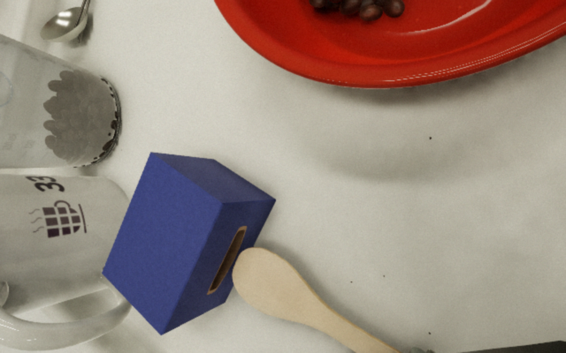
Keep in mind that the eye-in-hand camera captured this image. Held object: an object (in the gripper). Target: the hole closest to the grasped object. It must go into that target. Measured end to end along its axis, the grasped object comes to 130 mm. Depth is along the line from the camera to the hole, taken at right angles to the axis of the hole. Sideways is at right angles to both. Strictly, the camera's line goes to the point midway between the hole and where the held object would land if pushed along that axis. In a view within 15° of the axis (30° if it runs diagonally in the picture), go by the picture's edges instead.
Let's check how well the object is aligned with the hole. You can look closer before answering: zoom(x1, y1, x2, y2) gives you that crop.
zoom(170, 123, 400, 353)
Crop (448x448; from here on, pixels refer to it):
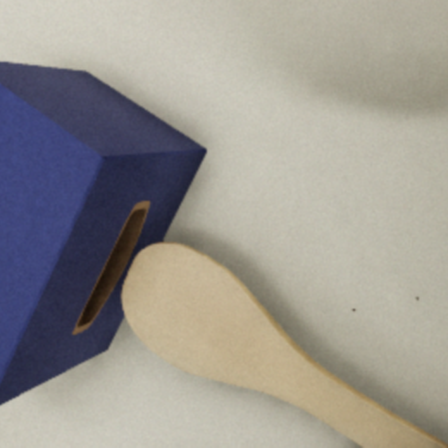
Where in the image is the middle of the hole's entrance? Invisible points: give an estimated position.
(114, 267)
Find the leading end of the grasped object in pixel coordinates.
(129, 269)
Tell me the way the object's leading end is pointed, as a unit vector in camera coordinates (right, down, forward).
[-0.84, -0.43, 0.33]
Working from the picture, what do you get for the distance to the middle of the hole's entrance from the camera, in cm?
17.2 cm
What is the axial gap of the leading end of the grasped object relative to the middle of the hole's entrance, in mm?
2 mm
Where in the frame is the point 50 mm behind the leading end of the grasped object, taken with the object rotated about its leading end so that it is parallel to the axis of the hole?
(287, 396)
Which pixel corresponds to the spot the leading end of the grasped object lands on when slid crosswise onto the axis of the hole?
(120, 271)
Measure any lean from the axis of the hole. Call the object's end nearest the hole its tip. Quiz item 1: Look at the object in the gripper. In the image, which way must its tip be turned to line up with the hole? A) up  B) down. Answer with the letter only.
A
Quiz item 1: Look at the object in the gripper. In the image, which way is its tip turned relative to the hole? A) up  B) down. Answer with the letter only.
B
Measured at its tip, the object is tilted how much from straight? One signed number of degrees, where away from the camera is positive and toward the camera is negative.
-3°
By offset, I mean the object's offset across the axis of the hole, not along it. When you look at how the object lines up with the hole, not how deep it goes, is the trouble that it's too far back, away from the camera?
Yes
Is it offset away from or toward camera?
Away
